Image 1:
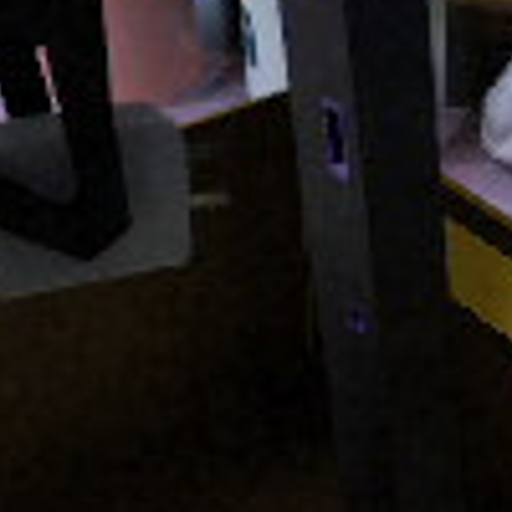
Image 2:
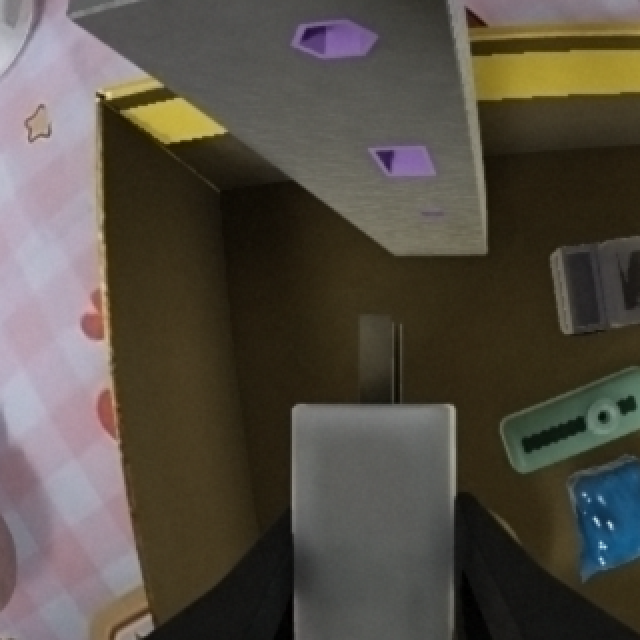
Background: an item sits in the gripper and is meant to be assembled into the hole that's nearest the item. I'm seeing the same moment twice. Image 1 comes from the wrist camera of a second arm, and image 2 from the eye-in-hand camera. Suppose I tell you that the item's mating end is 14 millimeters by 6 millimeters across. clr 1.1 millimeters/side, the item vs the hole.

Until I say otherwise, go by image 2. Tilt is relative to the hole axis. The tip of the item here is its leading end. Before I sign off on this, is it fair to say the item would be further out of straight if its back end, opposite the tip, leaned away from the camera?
No
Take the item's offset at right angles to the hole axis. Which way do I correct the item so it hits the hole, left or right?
right
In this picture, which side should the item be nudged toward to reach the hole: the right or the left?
It should be nudged toward the right.
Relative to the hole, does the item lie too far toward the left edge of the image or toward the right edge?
It lies too far toward the left edge.
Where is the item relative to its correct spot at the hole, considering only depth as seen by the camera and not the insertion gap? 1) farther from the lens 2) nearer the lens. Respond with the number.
1
